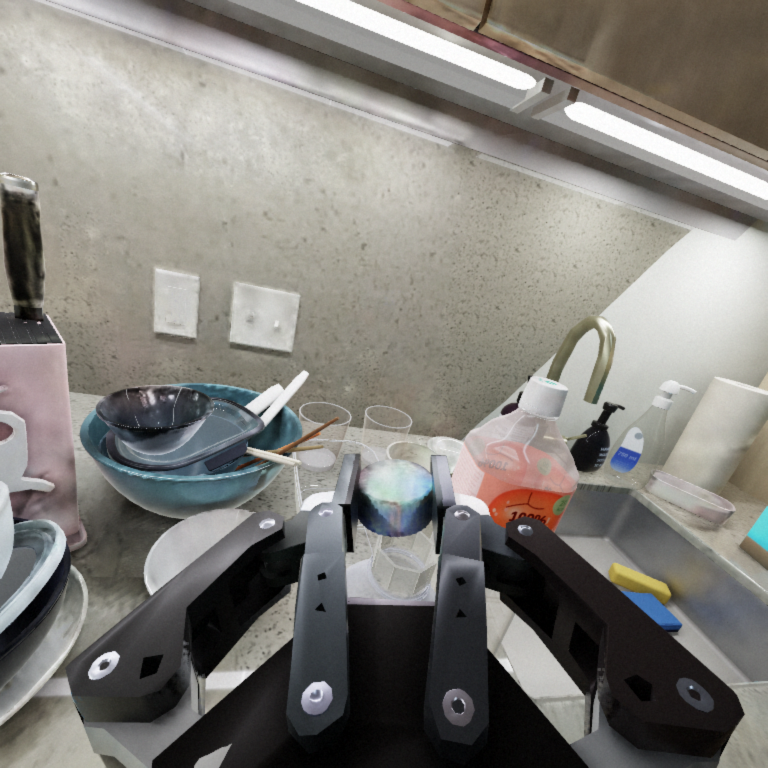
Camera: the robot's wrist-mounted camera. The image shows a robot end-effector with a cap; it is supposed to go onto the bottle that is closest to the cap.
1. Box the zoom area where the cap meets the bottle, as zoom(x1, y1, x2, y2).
zoom(310, 450, 460, 600)
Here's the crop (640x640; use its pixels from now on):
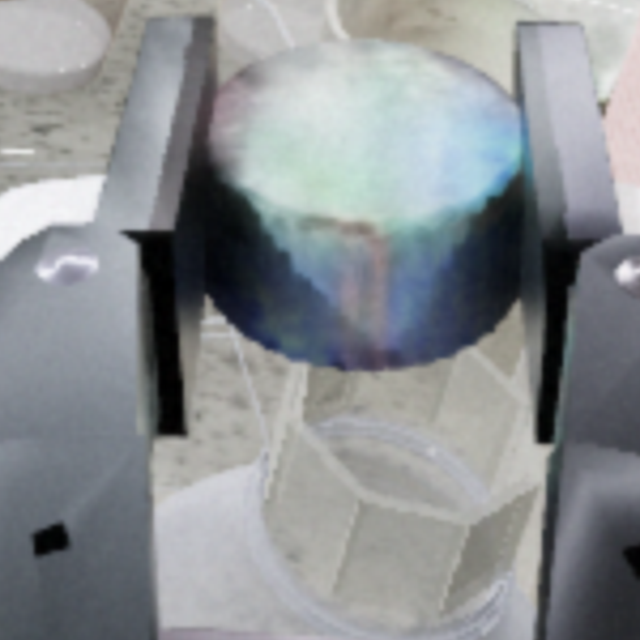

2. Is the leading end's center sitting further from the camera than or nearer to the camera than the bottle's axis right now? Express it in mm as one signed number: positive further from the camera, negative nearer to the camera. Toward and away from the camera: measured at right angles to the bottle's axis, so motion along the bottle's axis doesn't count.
0.7

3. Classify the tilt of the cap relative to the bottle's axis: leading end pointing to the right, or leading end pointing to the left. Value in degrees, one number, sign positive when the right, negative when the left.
13

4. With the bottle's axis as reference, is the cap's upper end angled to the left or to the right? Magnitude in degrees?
13 deg left
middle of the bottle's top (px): x=416, y=411
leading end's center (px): x=361, y=255
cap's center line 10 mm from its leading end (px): x=362, y=173
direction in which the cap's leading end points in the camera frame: [-0.01, 0.95, 0.32]
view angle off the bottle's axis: 49 deg
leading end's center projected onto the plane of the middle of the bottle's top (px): x=327, y=372
